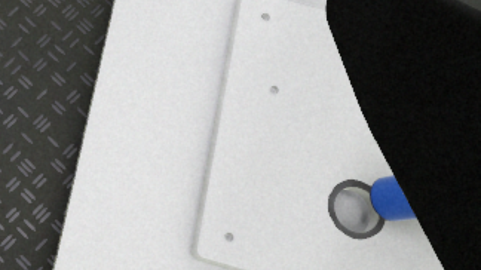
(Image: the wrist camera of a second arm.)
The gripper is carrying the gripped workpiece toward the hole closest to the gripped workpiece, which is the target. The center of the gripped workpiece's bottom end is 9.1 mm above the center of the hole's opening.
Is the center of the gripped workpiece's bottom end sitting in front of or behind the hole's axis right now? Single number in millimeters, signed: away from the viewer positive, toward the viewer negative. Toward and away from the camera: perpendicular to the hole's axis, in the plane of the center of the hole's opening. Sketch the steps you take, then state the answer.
Leading end at (388, 199), hole at (357, 209)
Gap along the axis ≈ 9.1 mm
Pushed straight in, it lands at (376, 202)
Its miss has a component of 21.0 px away from the viewer
Scale that way ≈ 2.53 px/mm
Offset = 21.0 / 2.53 = 8.3 mm
=> 8.3
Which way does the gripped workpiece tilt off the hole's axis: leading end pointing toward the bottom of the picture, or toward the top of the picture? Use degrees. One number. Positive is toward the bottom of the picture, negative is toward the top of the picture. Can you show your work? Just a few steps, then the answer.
Leading end at (388, 199)
10 mm back along its center line: (407, 196)
If it were straight, that would be at (402, 195)
The difference has a component of 2.5 px toward the bottom of the picture
At about 2.97 px/mm, that's 2.5 / 2.97 = 0.8 mm
Its back end leans asin(0.8 / 10) = 5° that way, so its leading end points toward the top of the picture
=> -5
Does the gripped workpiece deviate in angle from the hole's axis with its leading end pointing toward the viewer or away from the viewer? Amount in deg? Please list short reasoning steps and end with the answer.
If it were straight, the gripped workpiece would be seen about 28° from end-on
It's seen about 39° from end-on
Its back end leans 39 - 28 = 11° away from the viewer, so its leading end points toward the viewer
=> Toward, 11 degrees
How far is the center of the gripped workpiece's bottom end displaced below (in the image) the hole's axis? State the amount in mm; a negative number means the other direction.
-0.5
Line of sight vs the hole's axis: 26 degrees
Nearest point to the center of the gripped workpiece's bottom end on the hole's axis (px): (368, 206)
